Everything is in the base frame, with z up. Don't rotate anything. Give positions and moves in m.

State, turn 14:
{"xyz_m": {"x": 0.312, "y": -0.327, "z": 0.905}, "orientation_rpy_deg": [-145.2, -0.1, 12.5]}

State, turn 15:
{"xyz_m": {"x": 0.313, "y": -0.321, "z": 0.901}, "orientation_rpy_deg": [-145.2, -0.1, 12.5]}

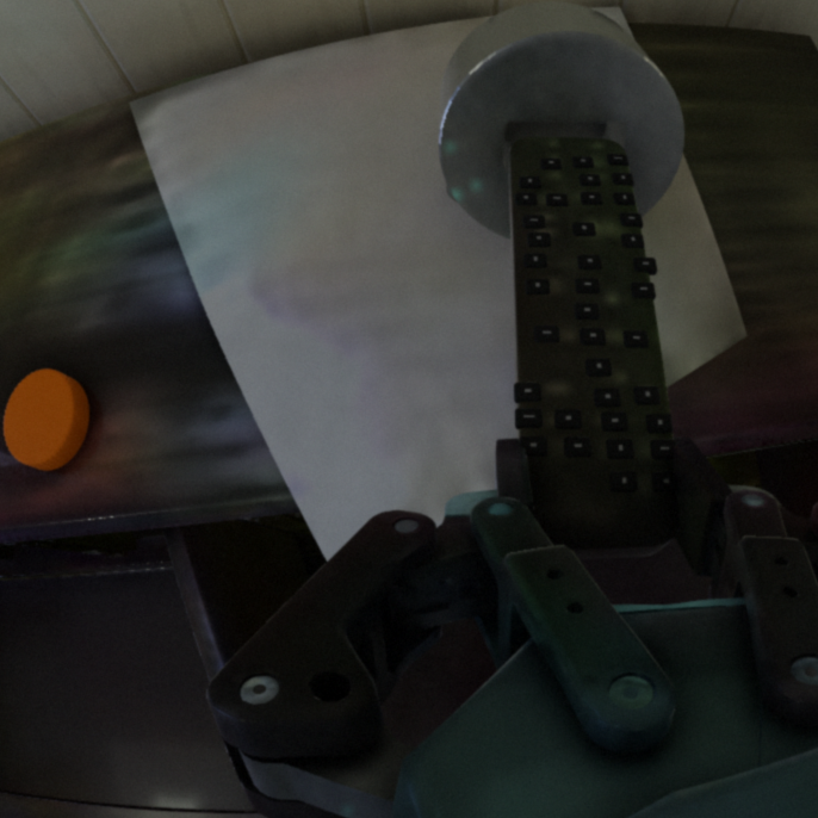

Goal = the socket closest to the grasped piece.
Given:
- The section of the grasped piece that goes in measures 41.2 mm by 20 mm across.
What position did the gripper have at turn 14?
{"x": 0.312, "y": -0.327, "z": 0.905}
